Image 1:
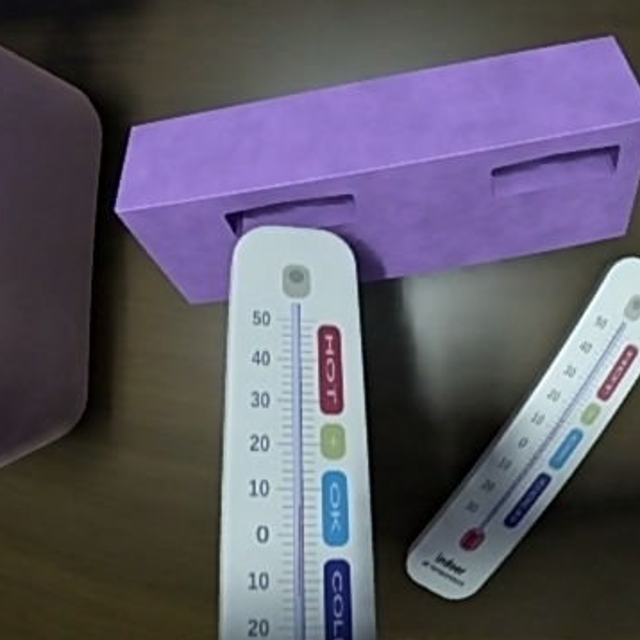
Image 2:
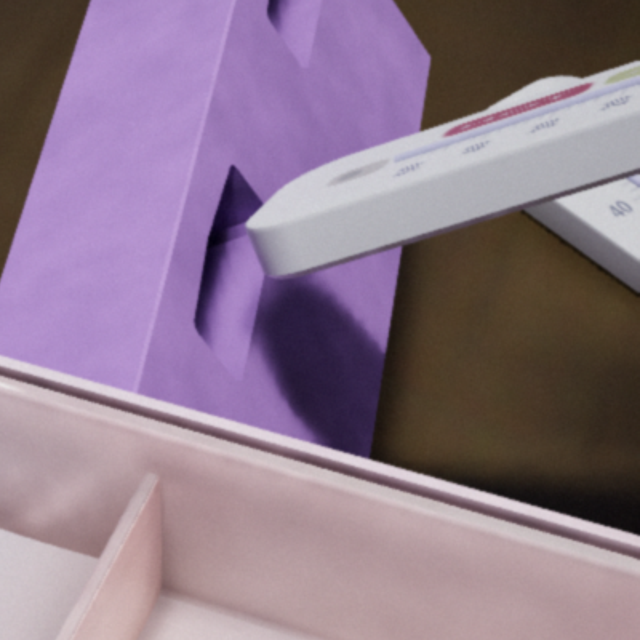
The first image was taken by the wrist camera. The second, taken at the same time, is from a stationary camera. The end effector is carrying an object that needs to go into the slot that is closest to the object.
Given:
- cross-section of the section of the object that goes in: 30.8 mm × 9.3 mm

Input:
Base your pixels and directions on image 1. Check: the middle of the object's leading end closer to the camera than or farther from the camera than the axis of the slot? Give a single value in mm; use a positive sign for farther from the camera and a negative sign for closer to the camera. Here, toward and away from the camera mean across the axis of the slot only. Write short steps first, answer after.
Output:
Image 1: leading end at [292, 234], slot at [292, 216]
Image 2: leading end at [271, 231], slot at [233, 268]
Let g be the gap along the axis, d the offset away from image 1's camera, and s the offset to the right in image 1
s ≈ 0.1 mm
In image 1 it looks 4.7 mm out along the axis: 0.82 g + 0.58 d = 4.7
In image 2 it looks -3.3 mm across the axis (down is positive): 0.93 d - 0.37 s = -3.3
Solving: g = 8.2 mm, d = -3.5 mm
So: -3.5

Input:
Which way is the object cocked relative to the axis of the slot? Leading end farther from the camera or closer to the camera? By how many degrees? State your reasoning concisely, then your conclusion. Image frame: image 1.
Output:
Leading end at [292, 234]
50 mm back along its center line: [295, 421]
If it were straight, that would be at [293, 419]
The difference has a component of 1.9 px farther from the camera
At about 1.31 px/mm, that's 1.9 / 1.31 = 1.5 mm
Its back end leans asin(1.5 / 50) = 2° that way, so its leading end points closer to the camera
So: closer, 2°

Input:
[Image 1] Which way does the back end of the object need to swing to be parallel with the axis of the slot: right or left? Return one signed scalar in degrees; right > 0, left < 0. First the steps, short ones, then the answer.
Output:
Leading end at [292, 234]
50 mm back along its center line: [295, 421]
If it were straight, that would be at [293, 419]
The difference has a component of 1.3 px right
At about 4.53 px/mm, that's 1.3 / 4.53 = 0.3 mm
Its back end leans asin(0.3 / 50) = 0° that way
So: 0

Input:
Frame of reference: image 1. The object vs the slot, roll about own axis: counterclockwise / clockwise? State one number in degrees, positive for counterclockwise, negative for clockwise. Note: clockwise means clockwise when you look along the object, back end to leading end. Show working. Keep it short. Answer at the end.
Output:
Across its leading end, its midline runs from [252, 231] to [332, 237]
Matched to the slot, that would run from [253, 240] to [332, 228]
So it's rolled about 24° clockwise
So: -24
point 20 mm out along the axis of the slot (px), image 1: [292, 280]
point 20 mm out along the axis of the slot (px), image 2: [352, 227]
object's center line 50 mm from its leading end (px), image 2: [595, 128]
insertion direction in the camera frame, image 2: [-0.80, 0.29, 0.52]
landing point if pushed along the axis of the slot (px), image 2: [223, 247]
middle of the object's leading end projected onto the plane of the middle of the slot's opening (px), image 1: [292, 209]

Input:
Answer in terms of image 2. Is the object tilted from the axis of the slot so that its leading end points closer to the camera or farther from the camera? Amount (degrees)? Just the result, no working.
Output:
closer, 1°

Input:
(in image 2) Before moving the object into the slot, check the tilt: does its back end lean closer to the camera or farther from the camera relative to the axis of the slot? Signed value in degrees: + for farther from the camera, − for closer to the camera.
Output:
1

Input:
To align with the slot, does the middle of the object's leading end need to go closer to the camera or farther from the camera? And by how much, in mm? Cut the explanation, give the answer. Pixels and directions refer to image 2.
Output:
farther, 1.2 mm

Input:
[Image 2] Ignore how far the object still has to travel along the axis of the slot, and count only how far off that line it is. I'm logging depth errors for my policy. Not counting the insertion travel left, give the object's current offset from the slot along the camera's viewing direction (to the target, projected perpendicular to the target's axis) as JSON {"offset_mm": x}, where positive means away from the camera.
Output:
{"offset_mm": -1.2}
